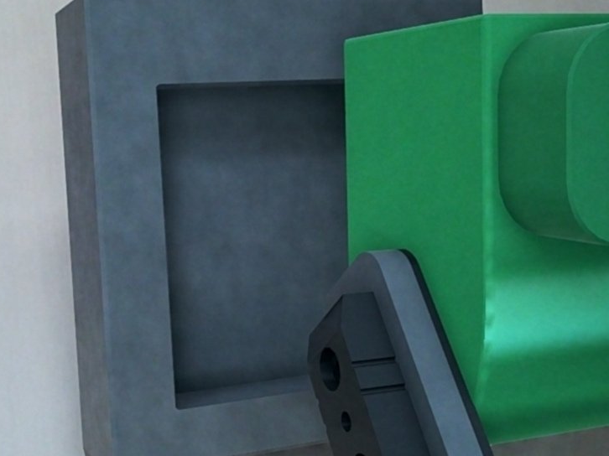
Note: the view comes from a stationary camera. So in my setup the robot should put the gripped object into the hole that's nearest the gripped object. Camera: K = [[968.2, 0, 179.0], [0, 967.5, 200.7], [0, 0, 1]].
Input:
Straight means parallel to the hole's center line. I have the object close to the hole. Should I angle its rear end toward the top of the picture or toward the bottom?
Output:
Top
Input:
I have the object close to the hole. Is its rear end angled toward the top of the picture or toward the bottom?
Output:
Bottom
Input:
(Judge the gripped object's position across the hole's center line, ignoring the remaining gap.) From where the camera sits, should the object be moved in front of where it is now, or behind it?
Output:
in front
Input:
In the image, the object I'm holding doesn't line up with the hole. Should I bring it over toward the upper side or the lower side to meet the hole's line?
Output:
lower
